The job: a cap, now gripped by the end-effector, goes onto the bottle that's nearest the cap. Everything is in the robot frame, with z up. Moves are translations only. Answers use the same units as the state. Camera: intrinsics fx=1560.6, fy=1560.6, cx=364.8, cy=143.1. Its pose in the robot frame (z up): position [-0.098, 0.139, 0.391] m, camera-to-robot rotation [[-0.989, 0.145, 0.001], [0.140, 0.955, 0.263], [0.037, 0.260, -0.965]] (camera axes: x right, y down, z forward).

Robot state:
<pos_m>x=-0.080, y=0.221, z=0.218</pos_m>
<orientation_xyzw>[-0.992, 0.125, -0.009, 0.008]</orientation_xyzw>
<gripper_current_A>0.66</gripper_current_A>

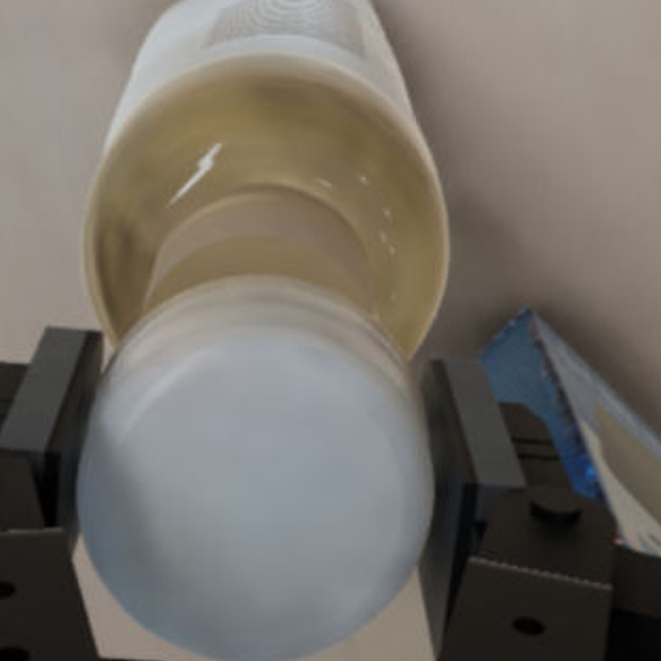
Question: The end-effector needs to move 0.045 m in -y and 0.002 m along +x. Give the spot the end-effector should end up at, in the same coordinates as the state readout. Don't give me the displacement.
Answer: x=-0.078, y=0.176, z=0.218
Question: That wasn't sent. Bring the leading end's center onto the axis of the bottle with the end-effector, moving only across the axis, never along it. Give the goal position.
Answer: x=-0.078, y=0.224, z=0.218
